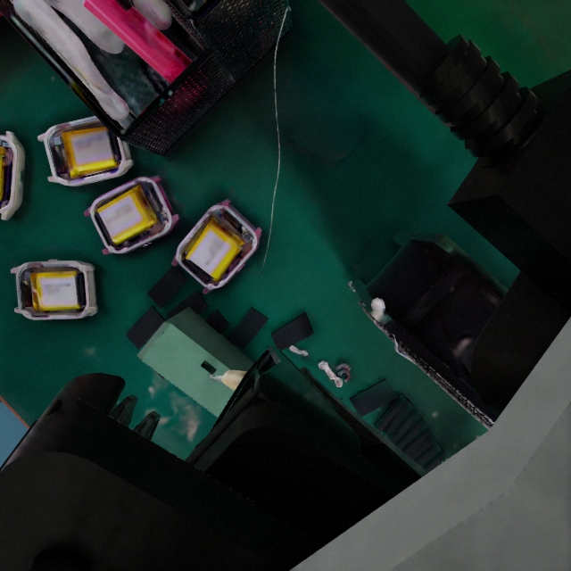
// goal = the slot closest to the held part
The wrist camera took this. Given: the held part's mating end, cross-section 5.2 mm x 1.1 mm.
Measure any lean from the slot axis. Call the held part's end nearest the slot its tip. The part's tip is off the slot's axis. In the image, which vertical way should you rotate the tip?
Up
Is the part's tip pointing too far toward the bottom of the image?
Yes
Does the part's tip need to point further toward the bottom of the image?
No
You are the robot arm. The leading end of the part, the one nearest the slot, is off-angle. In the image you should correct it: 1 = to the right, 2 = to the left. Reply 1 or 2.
1
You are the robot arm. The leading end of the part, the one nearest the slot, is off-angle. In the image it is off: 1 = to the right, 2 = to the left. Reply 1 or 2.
2
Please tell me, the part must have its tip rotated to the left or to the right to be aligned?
To the right.
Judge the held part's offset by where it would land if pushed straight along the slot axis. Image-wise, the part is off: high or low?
Low
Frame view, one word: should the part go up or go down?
up
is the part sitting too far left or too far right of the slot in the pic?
too far right
